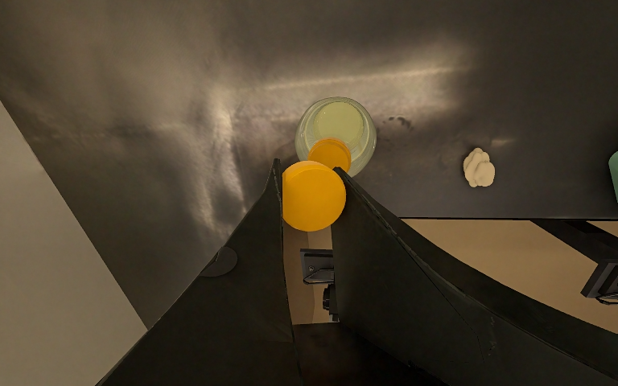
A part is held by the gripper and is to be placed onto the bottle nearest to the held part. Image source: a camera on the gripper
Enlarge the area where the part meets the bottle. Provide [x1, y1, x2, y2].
[240, 130, 360, 250]
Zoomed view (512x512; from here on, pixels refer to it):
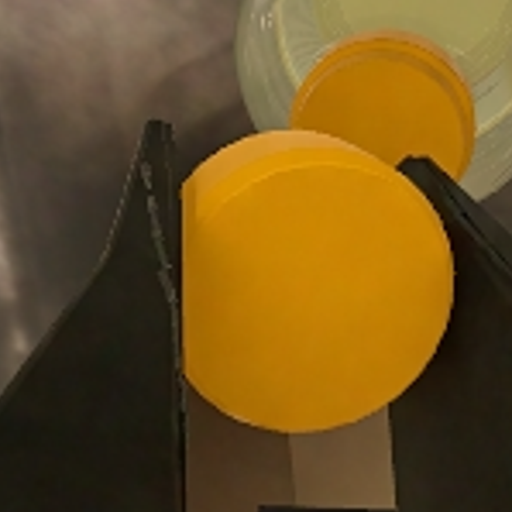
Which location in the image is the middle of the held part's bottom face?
(288, 261)
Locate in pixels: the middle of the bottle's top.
(377, 145)
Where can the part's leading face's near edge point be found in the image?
(320, 132)
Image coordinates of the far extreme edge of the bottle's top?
(351, 221)
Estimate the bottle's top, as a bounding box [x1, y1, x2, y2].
[295, 60, 464, 224]
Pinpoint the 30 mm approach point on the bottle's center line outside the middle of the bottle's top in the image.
(361, 212)
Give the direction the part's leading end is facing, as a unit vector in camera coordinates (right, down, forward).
[-0.20, -0.28, 0.94]
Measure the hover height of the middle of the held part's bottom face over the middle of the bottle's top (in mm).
36 mm
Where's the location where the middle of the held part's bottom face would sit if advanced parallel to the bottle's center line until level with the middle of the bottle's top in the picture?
(324, 171)
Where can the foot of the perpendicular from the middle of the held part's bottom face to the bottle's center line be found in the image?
(357, 230)
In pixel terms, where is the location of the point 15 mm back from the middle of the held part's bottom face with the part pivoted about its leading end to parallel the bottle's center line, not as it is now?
(265, 317)
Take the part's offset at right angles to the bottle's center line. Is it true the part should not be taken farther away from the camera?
Yes
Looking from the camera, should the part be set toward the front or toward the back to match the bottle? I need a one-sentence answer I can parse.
It should be set toward the front.
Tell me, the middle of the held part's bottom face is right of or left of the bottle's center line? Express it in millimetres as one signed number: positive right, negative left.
-7
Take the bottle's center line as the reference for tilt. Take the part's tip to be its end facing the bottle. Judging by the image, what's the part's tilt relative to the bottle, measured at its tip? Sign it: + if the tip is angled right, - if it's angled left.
-17°
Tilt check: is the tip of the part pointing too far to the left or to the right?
left
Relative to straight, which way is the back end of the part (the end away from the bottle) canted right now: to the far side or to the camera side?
Camera side
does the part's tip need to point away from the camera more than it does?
no
